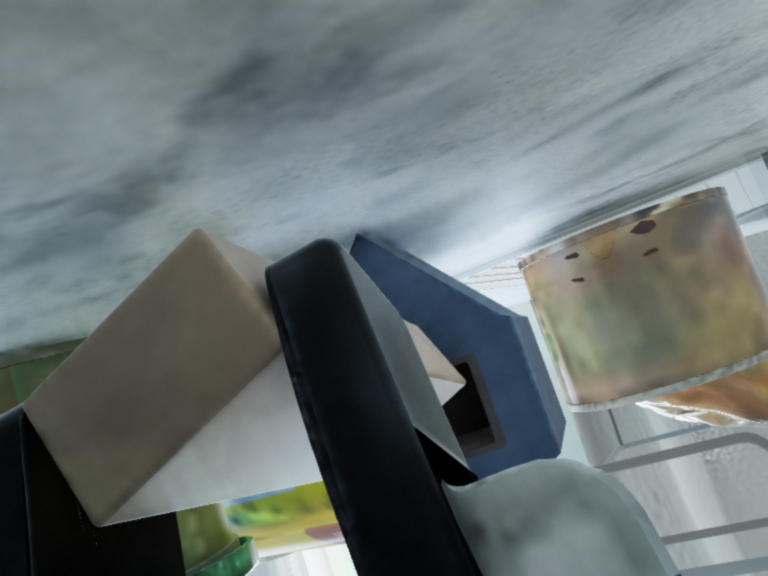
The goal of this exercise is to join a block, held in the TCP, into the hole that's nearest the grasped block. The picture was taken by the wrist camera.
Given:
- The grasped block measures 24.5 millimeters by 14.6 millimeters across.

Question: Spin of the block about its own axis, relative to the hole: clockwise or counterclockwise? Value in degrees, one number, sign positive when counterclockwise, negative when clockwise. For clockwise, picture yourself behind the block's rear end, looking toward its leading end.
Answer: +24
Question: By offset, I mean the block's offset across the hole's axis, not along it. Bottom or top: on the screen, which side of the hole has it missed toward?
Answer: top
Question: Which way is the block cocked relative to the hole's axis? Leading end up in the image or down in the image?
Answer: Down
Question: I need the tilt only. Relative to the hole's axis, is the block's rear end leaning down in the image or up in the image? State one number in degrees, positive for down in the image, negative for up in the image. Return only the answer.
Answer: -8
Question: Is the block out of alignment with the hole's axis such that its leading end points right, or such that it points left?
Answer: Right
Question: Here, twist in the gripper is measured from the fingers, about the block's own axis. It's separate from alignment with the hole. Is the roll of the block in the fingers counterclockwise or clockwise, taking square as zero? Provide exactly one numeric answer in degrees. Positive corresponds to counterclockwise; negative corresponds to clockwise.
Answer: +15
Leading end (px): (394, 397)
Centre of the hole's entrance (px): (420, 421)
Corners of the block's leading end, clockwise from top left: (324, 411), (416, 324), (468, 382), (371, 471)
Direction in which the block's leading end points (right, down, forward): [0.31, 0.17, 0.94]
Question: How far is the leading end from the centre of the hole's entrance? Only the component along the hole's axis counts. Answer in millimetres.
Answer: Can't tell exactly from nearly end-on: probably 17 to 33 mm. A side view would settle it.
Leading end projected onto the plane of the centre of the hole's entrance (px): (419, 387)
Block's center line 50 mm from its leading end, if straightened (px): (289, 442)
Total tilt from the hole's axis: 8°
